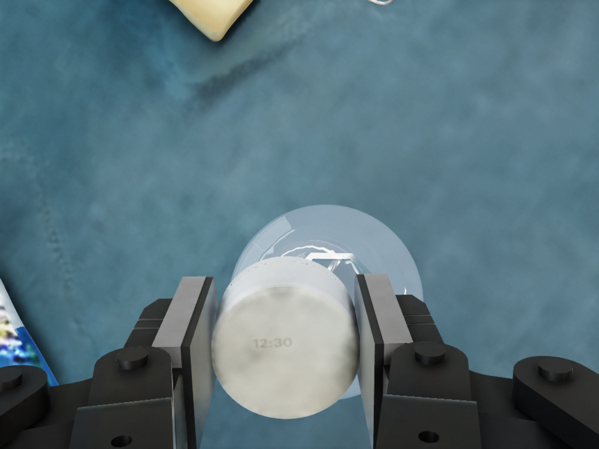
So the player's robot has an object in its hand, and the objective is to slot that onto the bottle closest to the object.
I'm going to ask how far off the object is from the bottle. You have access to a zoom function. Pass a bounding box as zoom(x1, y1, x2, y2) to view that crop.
zoom(110, 60, 440, 390)
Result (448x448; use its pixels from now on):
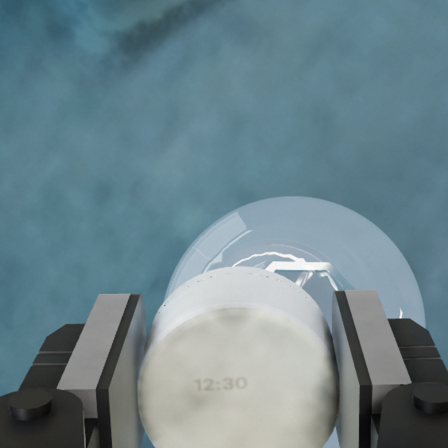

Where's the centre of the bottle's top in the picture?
[300, 330]

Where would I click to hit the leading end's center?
[240, 352]

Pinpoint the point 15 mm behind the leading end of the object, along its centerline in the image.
[238, 394]

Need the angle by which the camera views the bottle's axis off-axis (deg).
3°

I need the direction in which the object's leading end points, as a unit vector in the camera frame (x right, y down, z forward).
[0.00, -0.30, 0.95]

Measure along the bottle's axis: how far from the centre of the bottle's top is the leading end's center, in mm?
Hard to tell from nearly end-on: probably 2 to 20 mm. A side view would settle it.

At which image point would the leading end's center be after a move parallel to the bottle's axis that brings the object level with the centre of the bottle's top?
[240, 350]

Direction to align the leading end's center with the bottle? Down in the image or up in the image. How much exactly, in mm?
Up, 3.5 mm

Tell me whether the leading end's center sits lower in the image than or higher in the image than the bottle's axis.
Lower

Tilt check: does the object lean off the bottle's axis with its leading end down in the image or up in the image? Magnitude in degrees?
Up, 22°

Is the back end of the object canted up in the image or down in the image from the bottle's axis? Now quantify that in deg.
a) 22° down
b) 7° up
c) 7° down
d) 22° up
a
